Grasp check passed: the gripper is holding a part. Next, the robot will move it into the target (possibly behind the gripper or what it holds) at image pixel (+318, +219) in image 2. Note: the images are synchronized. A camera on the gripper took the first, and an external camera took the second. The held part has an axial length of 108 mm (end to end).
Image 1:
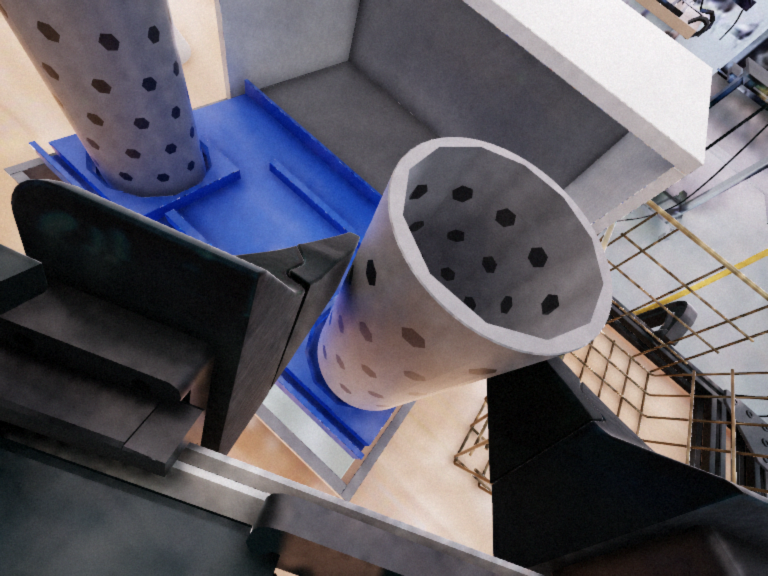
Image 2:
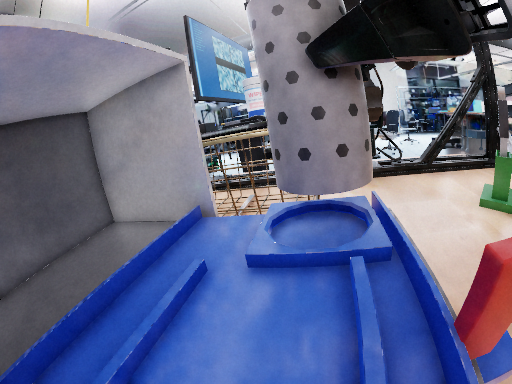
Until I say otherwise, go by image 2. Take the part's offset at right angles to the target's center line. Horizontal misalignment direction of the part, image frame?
right
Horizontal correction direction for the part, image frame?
left
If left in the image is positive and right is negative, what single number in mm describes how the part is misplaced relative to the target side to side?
-6 mm
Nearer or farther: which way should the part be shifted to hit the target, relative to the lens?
Nearer
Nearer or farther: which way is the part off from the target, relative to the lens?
Farther
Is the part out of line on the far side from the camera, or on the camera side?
On the far side from the camera, 4 mm.
